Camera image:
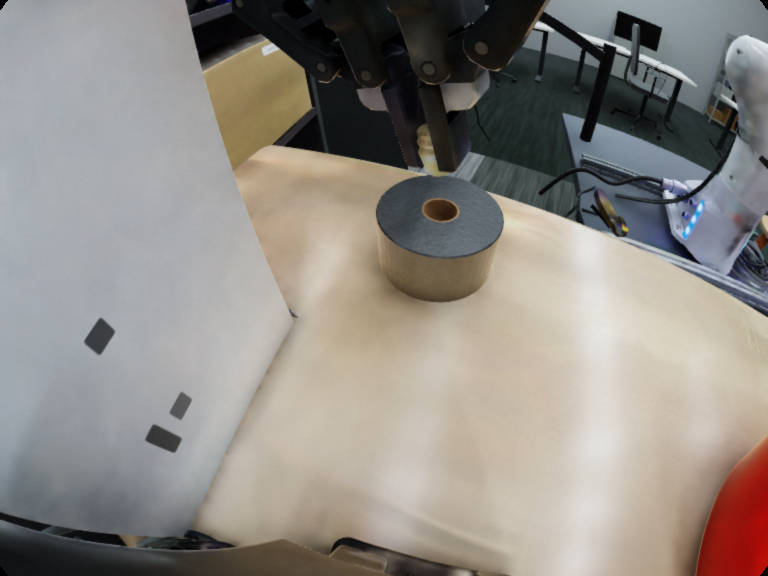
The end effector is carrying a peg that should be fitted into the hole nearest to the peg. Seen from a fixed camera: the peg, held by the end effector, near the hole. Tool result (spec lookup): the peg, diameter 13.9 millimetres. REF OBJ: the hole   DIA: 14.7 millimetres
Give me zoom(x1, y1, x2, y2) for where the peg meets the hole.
zoom(360, 70, 520, 230)
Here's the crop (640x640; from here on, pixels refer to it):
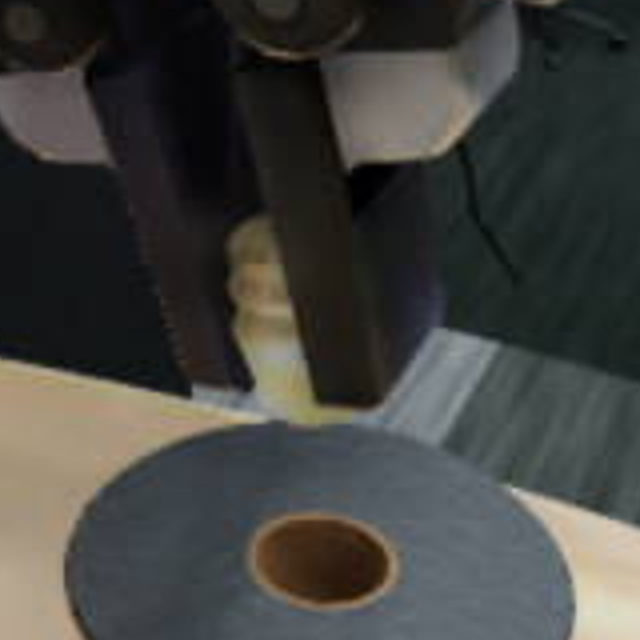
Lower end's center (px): x=324, y=384
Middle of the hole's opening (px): x=322, y=559
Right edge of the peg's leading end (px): x=387, y=377
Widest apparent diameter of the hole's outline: 134 px
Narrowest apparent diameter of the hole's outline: 84 px
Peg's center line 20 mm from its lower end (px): x=270, y=242
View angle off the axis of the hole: 51°
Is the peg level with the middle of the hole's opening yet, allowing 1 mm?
No
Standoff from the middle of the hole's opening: 16.9 mm
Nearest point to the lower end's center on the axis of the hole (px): x=334, y=432
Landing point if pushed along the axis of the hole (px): x=314, y=508
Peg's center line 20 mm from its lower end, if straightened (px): x=336, y=216
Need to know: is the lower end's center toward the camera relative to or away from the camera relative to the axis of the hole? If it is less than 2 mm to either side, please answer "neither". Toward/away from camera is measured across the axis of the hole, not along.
Away
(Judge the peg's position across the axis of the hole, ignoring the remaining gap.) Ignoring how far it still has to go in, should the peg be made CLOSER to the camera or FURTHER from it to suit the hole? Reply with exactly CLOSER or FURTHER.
CLOSER
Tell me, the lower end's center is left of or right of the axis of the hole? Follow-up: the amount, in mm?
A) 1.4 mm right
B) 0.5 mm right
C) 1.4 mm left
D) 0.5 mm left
C
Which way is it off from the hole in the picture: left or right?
Left
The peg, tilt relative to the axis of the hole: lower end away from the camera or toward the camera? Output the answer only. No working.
Away
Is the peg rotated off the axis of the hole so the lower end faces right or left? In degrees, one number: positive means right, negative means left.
18
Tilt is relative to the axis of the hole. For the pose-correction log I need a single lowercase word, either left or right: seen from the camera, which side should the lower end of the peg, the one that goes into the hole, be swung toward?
left
